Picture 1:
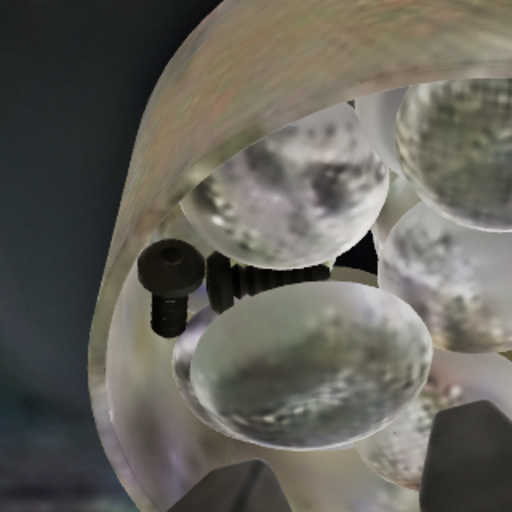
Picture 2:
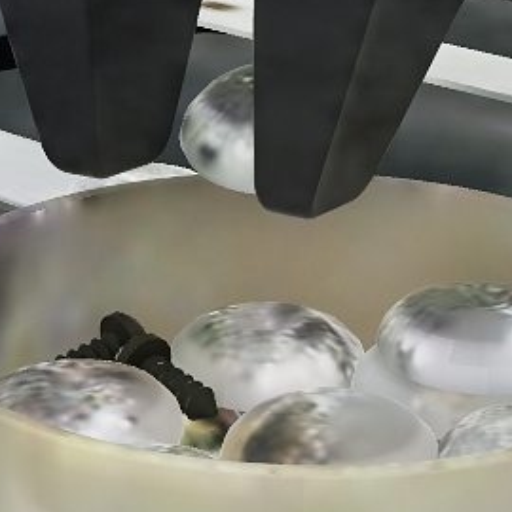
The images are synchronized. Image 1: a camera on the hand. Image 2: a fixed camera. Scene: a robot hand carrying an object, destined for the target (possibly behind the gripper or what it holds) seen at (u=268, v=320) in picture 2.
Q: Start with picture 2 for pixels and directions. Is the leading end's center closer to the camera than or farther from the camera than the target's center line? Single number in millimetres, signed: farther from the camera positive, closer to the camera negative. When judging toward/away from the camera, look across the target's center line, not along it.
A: -1.9
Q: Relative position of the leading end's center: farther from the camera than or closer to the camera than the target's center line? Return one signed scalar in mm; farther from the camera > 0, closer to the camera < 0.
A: -1.9
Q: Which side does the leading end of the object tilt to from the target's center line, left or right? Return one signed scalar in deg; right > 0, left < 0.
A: 5
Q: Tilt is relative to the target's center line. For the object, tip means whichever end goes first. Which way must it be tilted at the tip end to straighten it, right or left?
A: left
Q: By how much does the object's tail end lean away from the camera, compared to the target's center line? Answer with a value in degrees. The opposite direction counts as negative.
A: -14
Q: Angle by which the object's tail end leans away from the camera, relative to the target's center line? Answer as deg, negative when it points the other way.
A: -14
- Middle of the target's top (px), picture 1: (280, 206)
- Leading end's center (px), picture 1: (310, 353)
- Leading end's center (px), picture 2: (286, 140)
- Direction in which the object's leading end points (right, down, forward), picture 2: [0.04, 0.82, 0.57]
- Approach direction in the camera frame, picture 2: [-0.04, 0.94, 0.35]
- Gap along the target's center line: 15.3 mm
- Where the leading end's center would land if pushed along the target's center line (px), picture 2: (281, 330)
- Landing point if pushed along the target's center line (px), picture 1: (310, 213)
